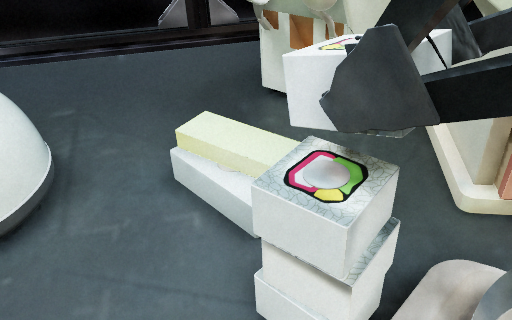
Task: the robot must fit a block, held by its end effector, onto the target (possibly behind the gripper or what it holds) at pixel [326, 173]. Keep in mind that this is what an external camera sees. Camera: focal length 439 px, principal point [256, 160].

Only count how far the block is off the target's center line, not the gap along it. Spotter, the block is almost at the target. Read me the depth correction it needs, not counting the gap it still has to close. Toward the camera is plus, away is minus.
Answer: +7.8 mm
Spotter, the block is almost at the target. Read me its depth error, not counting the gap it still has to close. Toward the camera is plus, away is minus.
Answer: -7.8 mm
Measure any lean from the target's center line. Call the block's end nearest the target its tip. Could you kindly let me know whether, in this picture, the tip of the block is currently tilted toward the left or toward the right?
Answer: The tip is tilted toward the right.
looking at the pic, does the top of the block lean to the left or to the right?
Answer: left
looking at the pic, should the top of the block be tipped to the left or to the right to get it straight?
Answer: right
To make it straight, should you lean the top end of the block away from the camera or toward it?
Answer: toward
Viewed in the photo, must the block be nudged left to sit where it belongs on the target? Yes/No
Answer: Yes
